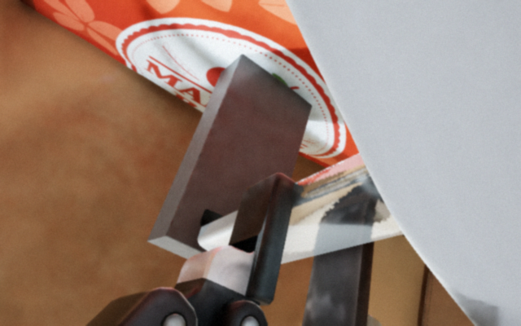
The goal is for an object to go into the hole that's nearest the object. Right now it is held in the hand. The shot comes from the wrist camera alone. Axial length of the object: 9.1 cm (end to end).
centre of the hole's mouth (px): (230,232)
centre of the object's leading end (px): (229,249)
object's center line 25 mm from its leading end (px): (265,237)
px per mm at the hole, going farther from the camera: 1.9
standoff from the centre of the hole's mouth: 14.5 mm
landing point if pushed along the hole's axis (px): (213,252)
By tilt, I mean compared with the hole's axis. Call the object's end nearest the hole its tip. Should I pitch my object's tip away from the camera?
Yes.
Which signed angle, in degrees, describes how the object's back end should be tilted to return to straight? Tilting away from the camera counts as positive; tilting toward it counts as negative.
-3.9°
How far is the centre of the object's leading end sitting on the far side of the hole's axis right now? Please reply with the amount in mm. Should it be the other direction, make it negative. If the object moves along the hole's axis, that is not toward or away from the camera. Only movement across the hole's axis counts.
-10.3
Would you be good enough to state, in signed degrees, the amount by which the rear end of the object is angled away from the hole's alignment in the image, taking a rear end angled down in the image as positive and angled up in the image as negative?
-5.4°
